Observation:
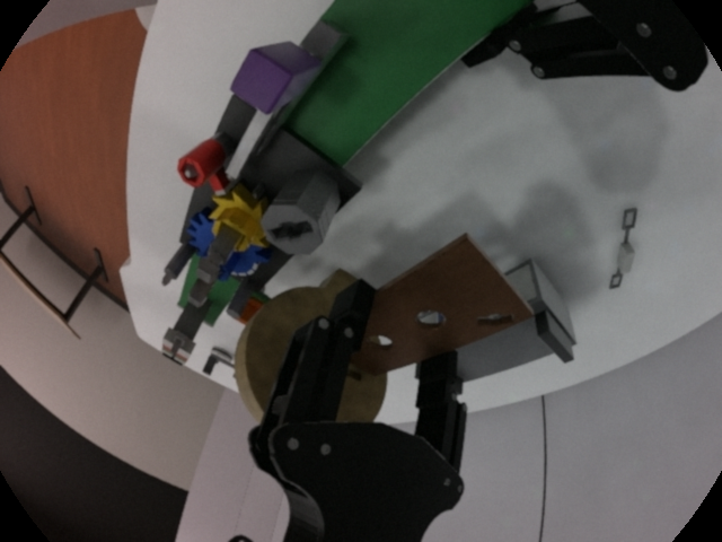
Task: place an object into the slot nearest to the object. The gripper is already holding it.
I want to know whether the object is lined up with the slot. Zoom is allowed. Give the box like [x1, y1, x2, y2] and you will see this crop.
[210, 140, 560, 490]
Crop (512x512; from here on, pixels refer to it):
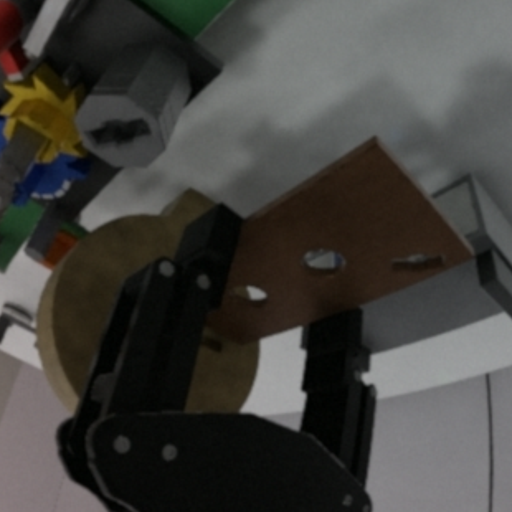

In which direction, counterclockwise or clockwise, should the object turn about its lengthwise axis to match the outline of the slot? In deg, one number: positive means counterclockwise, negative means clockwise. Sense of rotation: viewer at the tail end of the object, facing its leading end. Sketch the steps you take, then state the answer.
Across its leading end, its midline runs from [141, 284] to [241, 342]
Matched to the slot, that would run from [140, 288] to [242, 338]
So it's rolled about 4° clockwise
=> +4

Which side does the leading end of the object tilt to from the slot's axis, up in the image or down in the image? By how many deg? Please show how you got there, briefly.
Leading end at [194, 315]
50 mm back along its center line: [284, 277]
If it were straight, that would be at [283, 280]
The difference has a component of 3.1 px up in the image
At about 3.09 px/mm, that's 3.1 / 3.09 = 1.0 mm
Its tail end leans asin(1.0 / 50) = 1° that way, so its leading end points down in the image
=> Down, 1°

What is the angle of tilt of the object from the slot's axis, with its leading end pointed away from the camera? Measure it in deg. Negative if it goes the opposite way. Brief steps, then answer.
Leading end at [194, 315]
50 mm back along its center line: [284, 277]
If it were straight, that would be at [283, 280]
The difference has a component of 2.3 px away from the camera
At about 1.98 px/mm, that's 2.3 / 1.98 = 1.2 mm
Its tail end leans asin(1.2 / 50) = 1° that way, so its leading end points towards the camera
=> -1

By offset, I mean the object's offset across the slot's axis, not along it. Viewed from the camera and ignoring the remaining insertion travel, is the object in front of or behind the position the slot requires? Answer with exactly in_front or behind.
behind

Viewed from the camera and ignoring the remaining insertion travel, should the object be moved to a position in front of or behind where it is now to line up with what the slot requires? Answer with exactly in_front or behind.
in_front

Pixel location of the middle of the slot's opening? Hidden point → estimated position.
[171, 325]

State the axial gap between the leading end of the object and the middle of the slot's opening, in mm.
6.8 mm

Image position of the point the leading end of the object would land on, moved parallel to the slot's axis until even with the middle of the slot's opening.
[185, 319]

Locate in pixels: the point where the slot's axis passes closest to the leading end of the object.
[180, 321]
